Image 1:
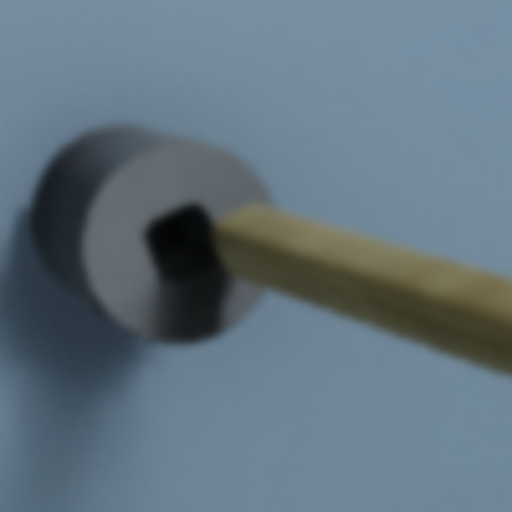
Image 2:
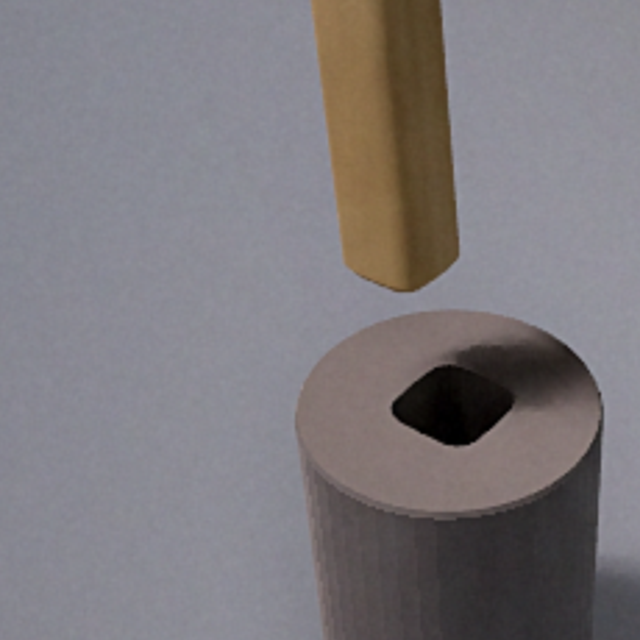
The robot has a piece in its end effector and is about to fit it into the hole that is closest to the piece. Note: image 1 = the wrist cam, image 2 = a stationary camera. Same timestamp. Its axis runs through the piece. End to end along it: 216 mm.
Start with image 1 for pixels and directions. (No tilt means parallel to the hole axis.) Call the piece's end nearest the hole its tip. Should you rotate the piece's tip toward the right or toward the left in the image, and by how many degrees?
Toward the right, 5°

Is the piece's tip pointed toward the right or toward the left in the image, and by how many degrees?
Toward the left, 5°

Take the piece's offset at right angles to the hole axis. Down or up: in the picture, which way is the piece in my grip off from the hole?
up

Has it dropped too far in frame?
No

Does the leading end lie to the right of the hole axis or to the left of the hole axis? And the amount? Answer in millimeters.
3.9 mm right

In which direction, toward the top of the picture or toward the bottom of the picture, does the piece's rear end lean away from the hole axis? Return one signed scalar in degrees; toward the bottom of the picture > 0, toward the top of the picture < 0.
+1

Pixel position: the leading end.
(242, 238)

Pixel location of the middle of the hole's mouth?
(183, 243)

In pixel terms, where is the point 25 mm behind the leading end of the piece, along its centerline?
(325, 266)

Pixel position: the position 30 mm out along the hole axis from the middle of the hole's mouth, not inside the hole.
(247, 272)

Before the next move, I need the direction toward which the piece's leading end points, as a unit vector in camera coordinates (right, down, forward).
[-0.46, 0.00, 0.89]

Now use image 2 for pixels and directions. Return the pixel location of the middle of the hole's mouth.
(453, 404)

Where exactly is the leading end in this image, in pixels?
(403, 267)

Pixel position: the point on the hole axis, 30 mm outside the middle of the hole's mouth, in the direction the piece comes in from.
(441, 95)

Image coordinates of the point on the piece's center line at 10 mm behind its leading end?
(391, 154)

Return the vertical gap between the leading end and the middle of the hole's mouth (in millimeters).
12.3

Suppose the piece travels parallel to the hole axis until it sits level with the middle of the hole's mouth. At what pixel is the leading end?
(410, 382)

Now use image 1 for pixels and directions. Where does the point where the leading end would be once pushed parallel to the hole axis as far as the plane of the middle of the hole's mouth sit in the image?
(216, 228)

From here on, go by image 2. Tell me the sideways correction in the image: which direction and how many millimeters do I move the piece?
Right, 3.2 mm

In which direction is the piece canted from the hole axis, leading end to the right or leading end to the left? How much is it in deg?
2° right
